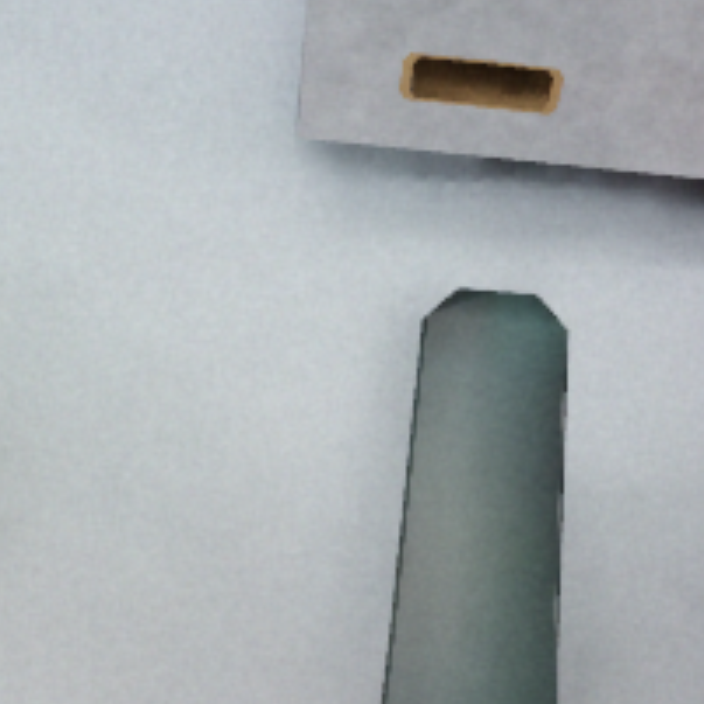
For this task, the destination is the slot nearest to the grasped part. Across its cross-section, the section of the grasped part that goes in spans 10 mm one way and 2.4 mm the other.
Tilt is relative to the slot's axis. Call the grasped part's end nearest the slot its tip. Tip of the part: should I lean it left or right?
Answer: Left.
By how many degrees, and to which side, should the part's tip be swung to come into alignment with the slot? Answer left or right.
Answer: 7 degrees, left
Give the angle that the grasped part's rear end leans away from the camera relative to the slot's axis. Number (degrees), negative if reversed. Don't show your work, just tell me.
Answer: 12
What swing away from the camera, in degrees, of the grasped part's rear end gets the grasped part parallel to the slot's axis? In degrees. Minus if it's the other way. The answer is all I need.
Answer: -12
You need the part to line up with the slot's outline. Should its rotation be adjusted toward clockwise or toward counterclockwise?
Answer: It should be adjusted toward clockwise.
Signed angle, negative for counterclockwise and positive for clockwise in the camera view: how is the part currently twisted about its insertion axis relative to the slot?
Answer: -5°
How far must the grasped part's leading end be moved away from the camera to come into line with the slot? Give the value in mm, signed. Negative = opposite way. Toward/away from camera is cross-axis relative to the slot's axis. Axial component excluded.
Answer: 0.3
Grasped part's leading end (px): (497, 299)
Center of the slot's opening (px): (481, 83)
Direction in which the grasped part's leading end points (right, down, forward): [0.06, -0.80, 0.59]
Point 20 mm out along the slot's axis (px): (492, 235)
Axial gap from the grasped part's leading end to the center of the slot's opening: 27.4 mm
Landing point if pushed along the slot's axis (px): (480, 81)
